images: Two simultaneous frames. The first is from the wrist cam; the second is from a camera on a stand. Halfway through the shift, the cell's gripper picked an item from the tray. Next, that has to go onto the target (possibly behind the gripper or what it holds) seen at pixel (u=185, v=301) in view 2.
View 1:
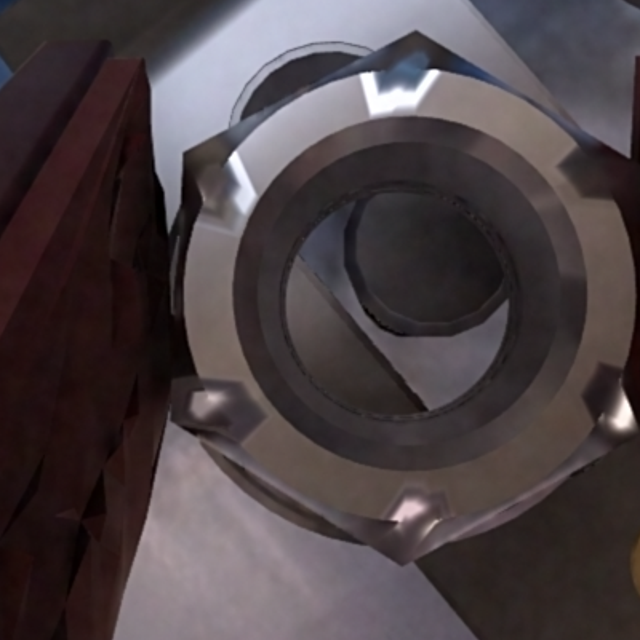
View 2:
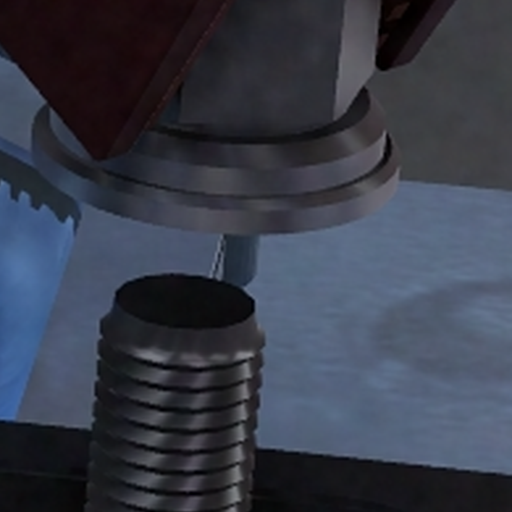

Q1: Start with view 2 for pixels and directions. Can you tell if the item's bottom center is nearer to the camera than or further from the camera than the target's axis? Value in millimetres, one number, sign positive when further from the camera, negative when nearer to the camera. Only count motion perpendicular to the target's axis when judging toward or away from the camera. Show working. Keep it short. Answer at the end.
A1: Bottom at (214,164), target at (185,301)
Gap along the axis ≈ 15.5 mm
Pushed straight on, it lands at (200,328)
Its miss has a component of 25.4 px nearer to the camera
Scale that way ≈ 4.43 px/mm
Offset = 25.4 / 4.43 = 5.7 mm
Final answer: -5.7
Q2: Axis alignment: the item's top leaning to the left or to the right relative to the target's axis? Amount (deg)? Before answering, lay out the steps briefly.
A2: Bottom at (214,164)
10 mm back along its center line: (224,56)
If it were straight, that would be at (223,56)
The difference has a component of 1.1 px to the right
At about 11.62 px/mm, that's 1.1 / 11.62 = 0.1 mm
Its top leans asin(0.1 / 10) = 1° that way, so its bottom points to the left
Final answer: Right, 1°
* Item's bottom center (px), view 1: (397,302)
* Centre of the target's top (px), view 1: (433,245)
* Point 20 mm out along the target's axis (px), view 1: (446,224)
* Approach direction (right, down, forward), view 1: [0.00, 0.12, 0.99]
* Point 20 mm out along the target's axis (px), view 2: (203,90)
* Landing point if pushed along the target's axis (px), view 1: (394,308)
